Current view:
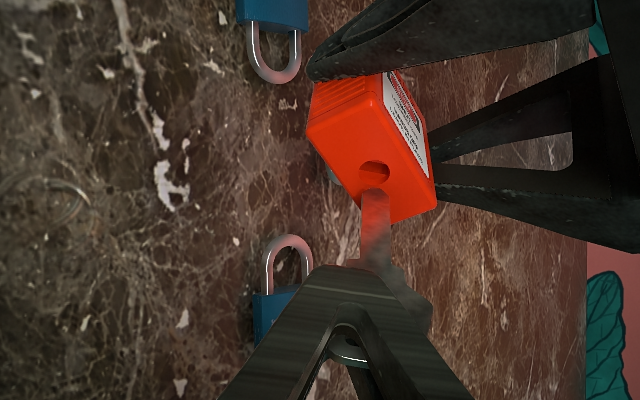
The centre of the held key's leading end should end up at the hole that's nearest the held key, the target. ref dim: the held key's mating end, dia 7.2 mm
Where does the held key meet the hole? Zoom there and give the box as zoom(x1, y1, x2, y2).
zoom(290, 140, 450, 300)
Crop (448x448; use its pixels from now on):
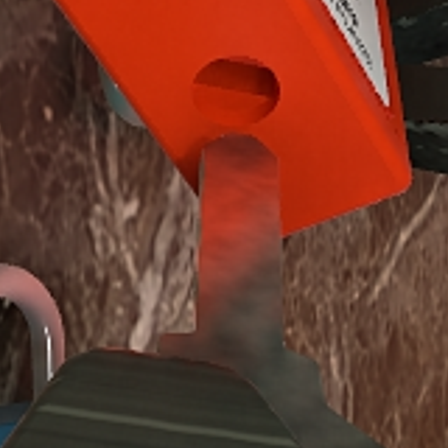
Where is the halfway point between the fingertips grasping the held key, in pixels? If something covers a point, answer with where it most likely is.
(144, 412)
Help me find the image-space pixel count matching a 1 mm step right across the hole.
10.7
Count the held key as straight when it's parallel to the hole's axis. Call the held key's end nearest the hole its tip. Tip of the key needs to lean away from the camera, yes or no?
No
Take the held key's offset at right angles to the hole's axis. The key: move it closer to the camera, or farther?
Closer
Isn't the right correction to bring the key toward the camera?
Yes
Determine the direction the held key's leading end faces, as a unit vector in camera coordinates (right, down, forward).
[0.09, -0.58, 0.81]
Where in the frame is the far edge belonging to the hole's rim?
(235, 126)
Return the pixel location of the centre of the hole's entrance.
(235, 91)
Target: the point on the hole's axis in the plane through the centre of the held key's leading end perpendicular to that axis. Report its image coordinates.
(235, 102)
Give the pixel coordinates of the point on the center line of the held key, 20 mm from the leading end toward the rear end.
(238, 277)
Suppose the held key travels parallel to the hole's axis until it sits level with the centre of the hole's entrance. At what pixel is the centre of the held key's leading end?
(239, 131)
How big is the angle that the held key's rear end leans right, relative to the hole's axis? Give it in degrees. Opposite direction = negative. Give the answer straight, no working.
-1
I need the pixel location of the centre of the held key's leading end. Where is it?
(240, 142)
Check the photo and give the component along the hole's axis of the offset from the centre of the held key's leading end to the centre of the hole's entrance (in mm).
1.6
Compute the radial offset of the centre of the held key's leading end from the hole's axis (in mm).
4.9
